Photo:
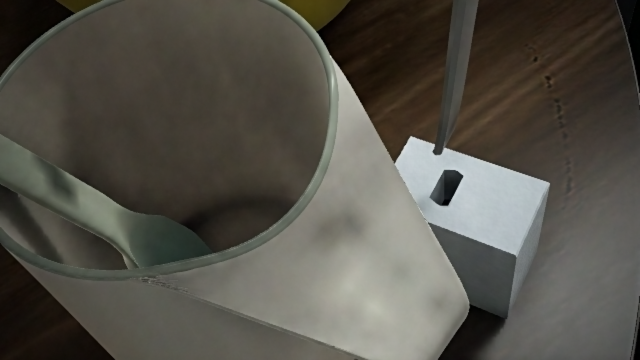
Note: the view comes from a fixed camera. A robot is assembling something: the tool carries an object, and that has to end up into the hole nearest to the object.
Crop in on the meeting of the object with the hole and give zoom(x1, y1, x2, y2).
zoom(330, 40, 540, 250)
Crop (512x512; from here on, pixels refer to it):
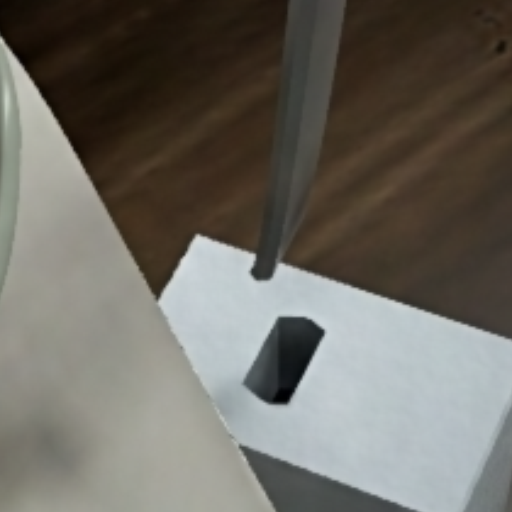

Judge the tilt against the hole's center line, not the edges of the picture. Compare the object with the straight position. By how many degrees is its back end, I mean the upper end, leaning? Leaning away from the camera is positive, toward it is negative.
-4°

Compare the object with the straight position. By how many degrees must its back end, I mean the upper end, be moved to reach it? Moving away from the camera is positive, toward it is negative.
+4°

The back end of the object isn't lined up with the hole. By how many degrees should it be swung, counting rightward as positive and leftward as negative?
-5°

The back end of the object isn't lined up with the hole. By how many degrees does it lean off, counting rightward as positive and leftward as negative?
+5°
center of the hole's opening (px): (283, 358)
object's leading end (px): (275, 249)
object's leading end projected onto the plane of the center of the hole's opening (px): (276, 336)

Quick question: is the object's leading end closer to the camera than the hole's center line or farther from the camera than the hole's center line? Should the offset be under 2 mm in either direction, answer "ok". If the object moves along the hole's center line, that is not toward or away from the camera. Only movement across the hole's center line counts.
farther

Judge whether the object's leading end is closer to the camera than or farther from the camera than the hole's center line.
farther
